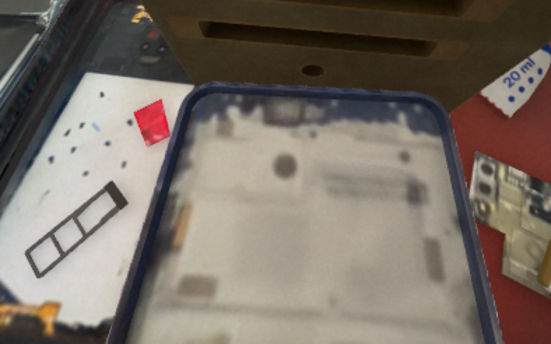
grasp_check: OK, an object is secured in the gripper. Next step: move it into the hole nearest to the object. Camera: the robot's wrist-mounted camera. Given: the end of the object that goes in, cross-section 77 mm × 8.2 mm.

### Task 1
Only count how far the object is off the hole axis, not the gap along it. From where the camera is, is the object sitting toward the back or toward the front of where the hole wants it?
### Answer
back
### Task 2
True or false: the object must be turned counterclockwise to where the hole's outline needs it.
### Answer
False
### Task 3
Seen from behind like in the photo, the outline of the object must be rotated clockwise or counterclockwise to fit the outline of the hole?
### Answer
clockwise
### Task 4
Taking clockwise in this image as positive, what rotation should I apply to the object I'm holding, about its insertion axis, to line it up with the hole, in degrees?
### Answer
+2.5°
